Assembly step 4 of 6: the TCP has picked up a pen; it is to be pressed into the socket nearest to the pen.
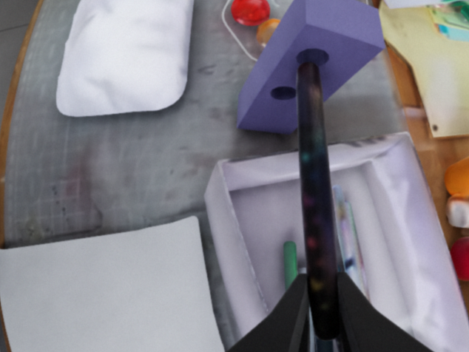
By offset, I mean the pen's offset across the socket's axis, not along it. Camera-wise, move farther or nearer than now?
Nearer

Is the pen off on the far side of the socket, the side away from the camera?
Yes

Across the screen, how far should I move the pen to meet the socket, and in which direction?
2.1 mm to the right

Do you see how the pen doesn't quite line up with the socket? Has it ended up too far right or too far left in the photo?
It's ended up too far left.
